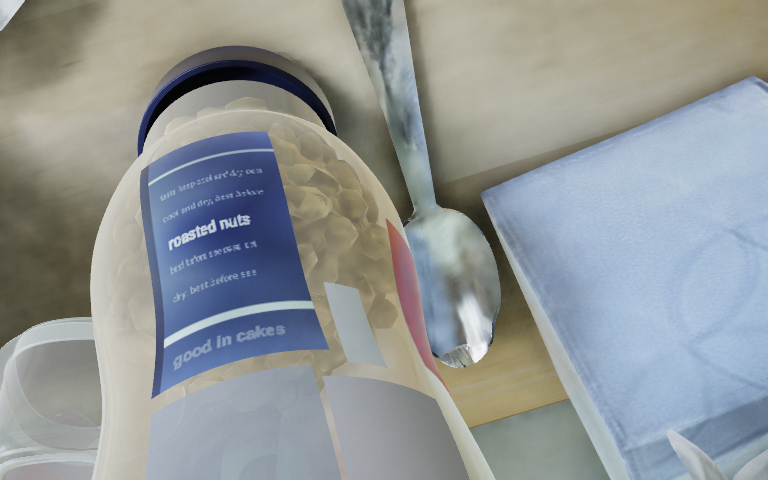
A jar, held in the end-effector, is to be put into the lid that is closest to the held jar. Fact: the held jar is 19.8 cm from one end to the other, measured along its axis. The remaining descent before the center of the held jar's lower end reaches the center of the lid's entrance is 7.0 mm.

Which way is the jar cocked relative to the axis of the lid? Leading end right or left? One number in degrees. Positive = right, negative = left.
-7
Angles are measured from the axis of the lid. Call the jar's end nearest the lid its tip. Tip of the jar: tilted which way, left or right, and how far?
7° to the left
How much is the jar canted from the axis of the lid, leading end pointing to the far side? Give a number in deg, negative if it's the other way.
-6
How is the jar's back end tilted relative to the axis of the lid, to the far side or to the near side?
far side
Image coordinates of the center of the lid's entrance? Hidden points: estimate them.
(240, 156)
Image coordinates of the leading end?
(240, 165)
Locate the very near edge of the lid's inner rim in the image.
(244, 66)
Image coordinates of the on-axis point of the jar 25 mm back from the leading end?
(247, 210)
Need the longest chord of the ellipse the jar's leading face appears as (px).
191
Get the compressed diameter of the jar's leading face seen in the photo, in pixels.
159
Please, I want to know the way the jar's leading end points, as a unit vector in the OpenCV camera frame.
[-0.24, -0.61, 0.75]
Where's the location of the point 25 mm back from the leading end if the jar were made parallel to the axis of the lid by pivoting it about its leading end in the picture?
(238, 202)
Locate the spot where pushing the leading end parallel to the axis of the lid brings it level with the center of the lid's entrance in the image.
(240, 156)
